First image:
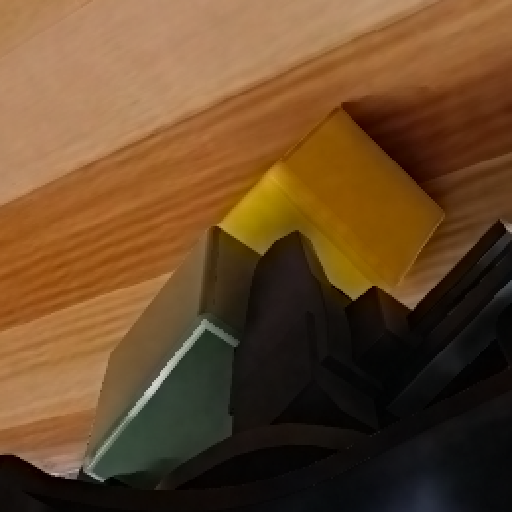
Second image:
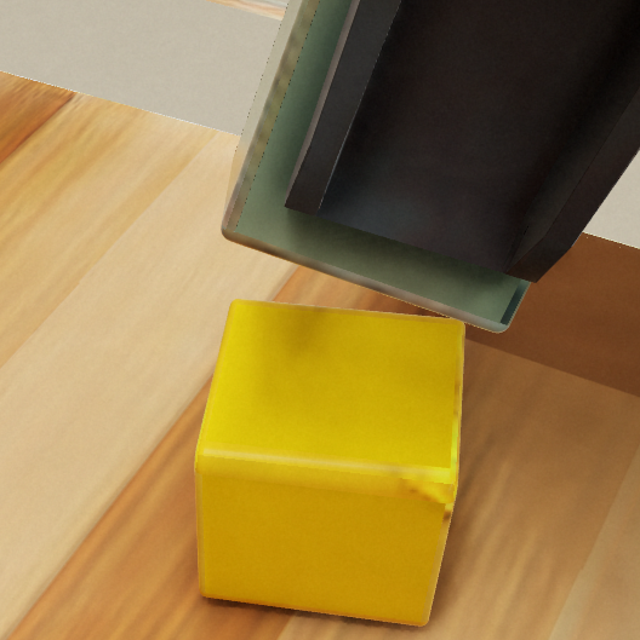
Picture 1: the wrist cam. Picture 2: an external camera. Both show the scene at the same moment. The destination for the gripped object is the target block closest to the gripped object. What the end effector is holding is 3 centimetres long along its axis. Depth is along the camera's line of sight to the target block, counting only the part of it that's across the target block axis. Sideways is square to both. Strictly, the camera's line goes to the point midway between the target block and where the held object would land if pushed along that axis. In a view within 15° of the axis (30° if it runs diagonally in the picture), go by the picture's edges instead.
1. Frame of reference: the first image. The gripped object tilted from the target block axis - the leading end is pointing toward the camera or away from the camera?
Away
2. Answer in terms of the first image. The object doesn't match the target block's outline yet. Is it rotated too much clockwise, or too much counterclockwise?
It's rotated too much counterclockwise.
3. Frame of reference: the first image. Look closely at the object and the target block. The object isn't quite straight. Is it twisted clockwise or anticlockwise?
anticlockwise
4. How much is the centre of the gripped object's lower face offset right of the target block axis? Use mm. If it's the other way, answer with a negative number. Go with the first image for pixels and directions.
1
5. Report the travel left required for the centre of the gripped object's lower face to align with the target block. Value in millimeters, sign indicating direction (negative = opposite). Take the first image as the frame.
1
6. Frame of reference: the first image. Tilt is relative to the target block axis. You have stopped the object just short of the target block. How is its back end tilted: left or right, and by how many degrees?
Right, 18°
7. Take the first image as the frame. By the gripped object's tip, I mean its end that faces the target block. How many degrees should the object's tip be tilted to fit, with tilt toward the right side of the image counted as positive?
18°
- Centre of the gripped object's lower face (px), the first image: [235, 336]
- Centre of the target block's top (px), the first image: [286, 272]
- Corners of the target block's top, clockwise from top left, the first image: [269, 167], [394, 292], [301, 365], [188, 254]
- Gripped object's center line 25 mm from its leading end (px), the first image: [232, 427]
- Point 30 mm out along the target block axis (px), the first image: [199, 372]
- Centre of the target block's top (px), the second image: [336, 380]
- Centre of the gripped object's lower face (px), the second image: [354, 247]
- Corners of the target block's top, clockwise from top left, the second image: [230, 291], [468, 313], [460, 485], [192, 454]
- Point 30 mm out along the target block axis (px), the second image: [356, 168]
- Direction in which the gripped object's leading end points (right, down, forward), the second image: [-0.31, 0.83, 0.46]
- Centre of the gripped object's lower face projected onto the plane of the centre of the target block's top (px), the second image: [341, 379]
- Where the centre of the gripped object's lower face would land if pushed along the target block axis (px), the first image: [289, 273]
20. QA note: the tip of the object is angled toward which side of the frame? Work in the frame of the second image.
Left
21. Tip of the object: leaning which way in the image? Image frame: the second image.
Left
